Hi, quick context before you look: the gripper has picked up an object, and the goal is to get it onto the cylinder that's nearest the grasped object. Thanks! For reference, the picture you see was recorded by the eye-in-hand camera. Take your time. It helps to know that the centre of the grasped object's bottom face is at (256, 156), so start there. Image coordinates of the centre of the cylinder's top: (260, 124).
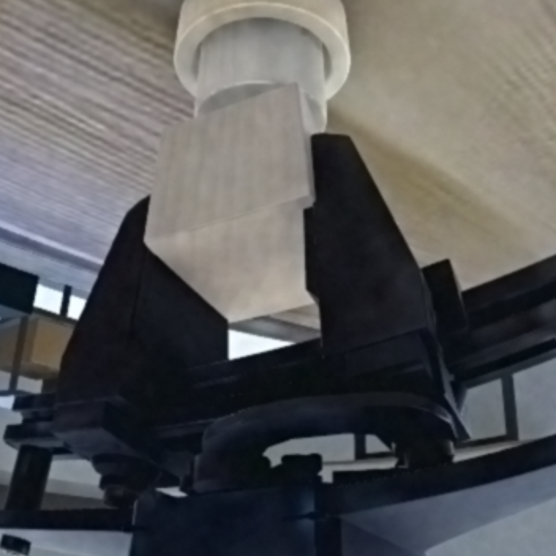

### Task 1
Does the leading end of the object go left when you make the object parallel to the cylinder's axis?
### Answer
No
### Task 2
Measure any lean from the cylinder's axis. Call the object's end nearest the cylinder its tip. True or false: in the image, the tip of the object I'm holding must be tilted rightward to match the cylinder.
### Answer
True
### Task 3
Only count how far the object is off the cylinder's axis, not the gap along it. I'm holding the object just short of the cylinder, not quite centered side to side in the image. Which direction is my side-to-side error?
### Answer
Leftward.
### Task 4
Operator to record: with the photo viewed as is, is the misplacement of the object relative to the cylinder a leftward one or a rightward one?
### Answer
Leftward
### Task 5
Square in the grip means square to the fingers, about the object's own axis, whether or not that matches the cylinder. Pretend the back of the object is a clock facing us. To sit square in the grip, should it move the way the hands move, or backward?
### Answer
It should move backward, 5°.
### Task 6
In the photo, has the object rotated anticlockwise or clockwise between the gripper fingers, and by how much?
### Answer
It has rotated 5° clockwise between the fingers.
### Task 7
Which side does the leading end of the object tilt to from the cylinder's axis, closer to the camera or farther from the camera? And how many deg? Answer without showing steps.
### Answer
Farther, 15°
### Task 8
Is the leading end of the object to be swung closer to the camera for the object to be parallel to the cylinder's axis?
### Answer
Yes
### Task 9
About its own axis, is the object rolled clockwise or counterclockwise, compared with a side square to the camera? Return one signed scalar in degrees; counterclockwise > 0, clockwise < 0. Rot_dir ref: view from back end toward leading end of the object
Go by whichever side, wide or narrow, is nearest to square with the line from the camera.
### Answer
+22
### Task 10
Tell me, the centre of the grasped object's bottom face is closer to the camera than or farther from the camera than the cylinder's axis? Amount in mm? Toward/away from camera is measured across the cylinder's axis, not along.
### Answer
Closer, 0.5 mm
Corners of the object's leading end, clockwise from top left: (160, 128), (297, 80), (343, 180), (222, 217)
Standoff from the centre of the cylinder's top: 8.5 mm
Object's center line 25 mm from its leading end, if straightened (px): (252, 268)
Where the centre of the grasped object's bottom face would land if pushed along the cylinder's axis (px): (257, 123)
